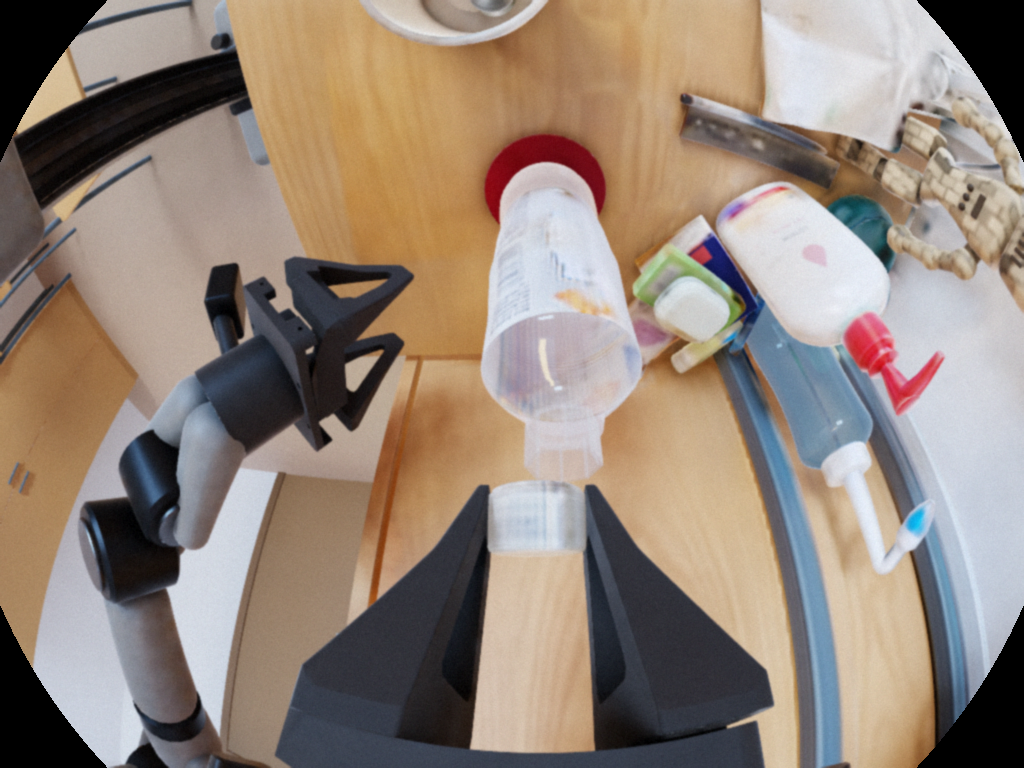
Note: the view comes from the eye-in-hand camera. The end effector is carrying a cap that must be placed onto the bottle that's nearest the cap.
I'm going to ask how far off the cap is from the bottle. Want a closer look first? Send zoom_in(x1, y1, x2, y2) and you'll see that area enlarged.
zoom_in(420, 370, 660, 610)
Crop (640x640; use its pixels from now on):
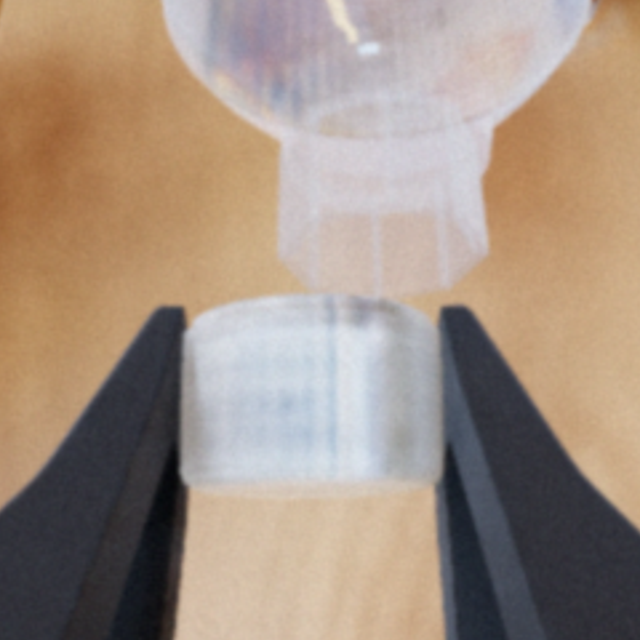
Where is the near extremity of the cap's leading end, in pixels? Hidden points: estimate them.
(306, 291)
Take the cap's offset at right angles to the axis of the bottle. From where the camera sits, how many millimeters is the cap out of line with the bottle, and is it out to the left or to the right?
8.3 mm, to the left
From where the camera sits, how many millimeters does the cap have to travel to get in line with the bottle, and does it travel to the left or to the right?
8.3 mm, to the right
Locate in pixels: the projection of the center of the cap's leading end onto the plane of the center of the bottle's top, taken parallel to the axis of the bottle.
(311, 272)
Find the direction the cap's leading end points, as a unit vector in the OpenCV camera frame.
[0.01, -0.87, 0.50]
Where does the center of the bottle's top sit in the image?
(383, 257)
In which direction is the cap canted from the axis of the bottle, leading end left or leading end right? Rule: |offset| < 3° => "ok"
ok
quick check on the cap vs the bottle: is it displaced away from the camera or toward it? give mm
away from the camera, 3.3 mm
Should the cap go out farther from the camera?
No
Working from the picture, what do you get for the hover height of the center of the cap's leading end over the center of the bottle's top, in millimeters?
6.5
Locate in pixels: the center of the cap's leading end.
(311, 322)
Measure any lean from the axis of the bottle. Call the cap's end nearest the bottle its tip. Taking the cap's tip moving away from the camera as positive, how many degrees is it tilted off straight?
-10.9°
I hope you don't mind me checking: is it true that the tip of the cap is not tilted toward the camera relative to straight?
No
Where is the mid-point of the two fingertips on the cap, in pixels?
(312, 340)
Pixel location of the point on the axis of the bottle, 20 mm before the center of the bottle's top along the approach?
(389, 422)
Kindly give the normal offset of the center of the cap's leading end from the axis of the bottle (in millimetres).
9.0
